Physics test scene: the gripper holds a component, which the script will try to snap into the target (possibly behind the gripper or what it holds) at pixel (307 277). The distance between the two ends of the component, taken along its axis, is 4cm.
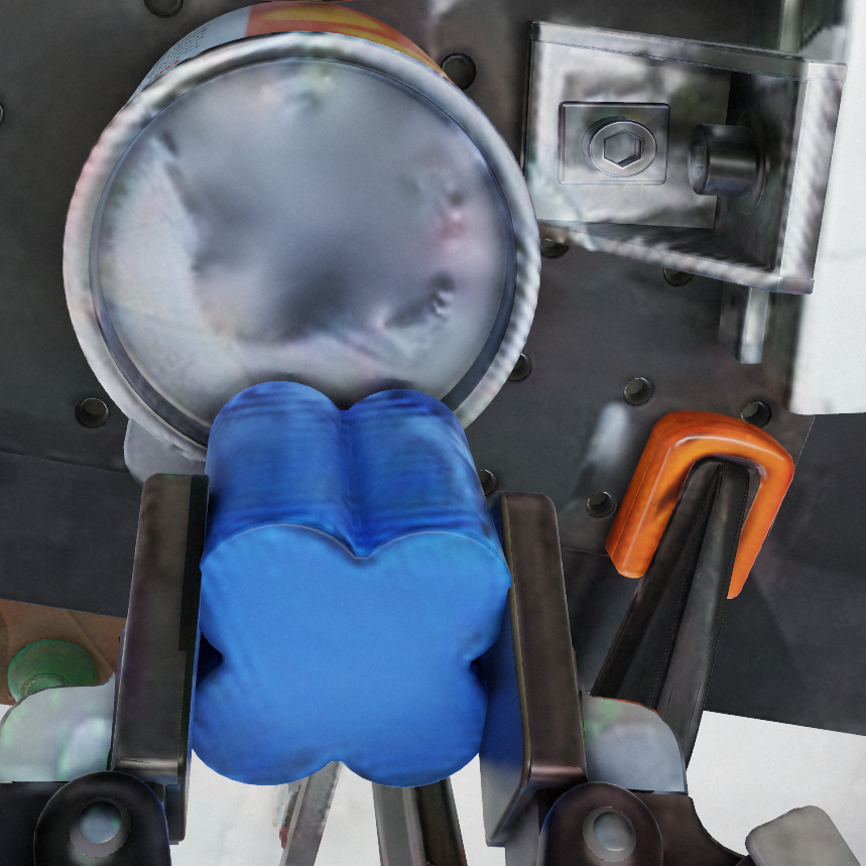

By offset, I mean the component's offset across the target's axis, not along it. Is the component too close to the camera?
No.

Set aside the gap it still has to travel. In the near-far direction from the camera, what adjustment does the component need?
Move it nearer the camera.
